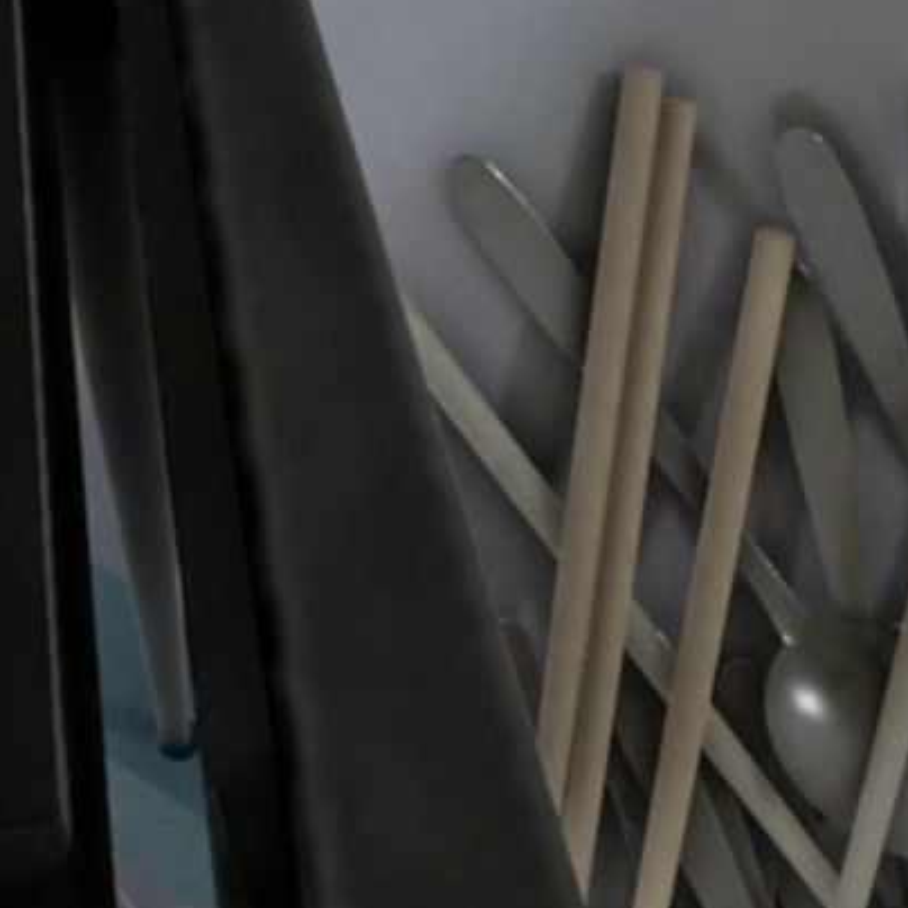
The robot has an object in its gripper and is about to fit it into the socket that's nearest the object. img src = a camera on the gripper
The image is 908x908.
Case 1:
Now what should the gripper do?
Swing the object's tail end 13° away from the camera, pivoting on its leading end. Then slide it straight in.
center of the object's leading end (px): x=175, y=735
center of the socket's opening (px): x=179, y=739
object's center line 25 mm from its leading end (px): x=169, y=692
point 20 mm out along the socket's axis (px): x=171, y=675
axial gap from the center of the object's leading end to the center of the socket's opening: 2 mm
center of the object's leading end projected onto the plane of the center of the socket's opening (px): x=176, y=740
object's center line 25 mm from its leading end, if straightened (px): x=165, y=653
